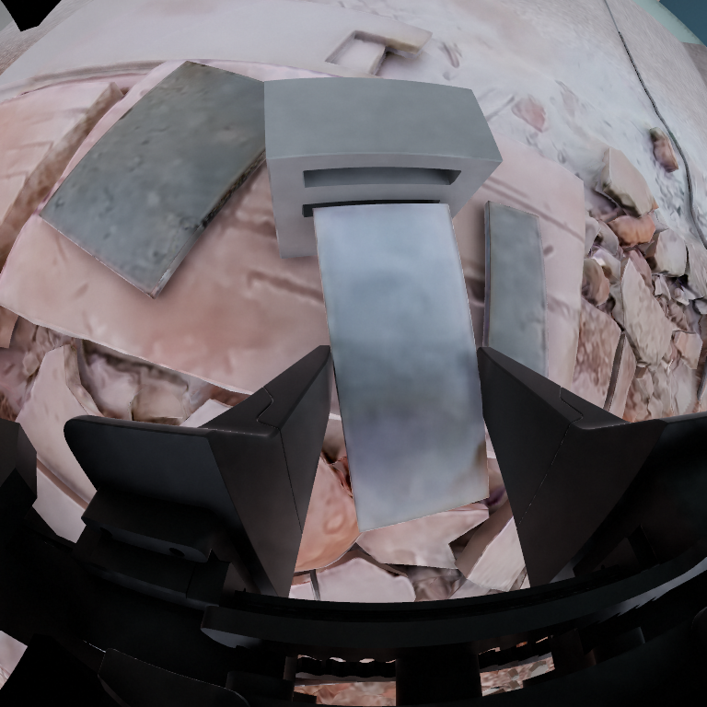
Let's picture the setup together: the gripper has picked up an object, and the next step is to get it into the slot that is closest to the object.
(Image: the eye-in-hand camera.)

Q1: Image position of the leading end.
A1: [381, 207]
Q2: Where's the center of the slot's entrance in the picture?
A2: [372, 206]
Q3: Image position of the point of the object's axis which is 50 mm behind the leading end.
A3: [406, 357]
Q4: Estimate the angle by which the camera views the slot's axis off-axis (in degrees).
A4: 61°
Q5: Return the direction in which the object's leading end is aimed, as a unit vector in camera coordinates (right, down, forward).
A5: [-0.14, -0.99, 0.07]
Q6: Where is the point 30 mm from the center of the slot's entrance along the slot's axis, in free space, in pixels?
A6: [387, 291]
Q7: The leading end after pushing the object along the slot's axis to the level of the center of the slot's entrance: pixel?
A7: [380, 205]
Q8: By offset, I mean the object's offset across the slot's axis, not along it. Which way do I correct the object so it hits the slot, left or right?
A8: left
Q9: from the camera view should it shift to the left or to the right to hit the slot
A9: to the left
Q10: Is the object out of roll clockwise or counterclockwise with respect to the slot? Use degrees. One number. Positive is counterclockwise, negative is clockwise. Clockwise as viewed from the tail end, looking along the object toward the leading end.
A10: 3
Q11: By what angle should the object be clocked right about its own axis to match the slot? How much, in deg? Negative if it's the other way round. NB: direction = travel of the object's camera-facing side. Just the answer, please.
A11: 3
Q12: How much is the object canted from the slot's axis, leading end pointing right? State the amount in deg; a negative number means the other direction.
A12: 1
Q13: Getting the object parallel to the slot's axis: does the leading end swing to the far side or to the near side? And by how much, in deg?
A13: far side, 1°
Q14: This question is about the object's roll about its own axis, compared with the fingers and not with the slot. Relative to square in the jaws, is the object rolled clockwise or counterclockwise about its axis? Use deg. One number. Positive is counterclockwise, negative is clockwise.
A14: -8
